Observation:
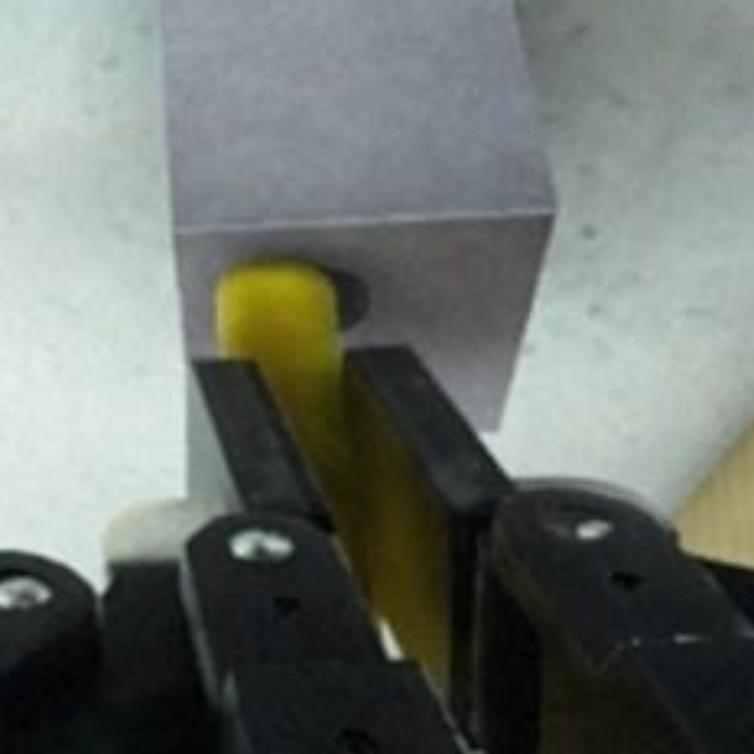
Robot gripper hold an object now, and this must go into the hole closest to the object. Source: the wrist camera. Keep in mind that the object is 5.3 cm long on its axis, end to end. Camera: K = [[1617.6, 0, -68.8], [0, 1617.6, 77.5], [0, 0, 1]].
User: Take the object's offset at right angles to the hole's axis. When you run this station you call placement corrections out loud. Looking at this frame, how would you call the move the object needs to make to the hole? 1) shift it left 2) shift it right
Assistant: 2
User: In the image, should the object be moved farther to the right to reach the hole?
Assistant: Yes
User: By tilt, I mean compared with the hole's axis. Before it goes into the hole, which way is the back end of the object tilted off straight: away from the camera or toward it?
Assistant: The back end is tilted 8° away from the camera.
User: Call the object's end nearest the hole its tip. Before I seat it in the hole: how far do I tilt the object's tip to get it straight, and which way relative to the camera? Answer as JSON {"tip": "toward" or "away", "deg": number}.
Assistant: {"tip": "away", "deg": 8}
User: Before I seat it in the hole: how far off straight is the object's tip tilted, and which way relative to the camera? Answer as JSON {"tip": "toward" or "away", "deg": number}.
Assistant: {"tip": "toward", "deg": 8}
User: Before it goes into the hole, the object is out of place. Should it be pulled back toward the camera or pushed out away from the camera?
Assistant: Pushed out
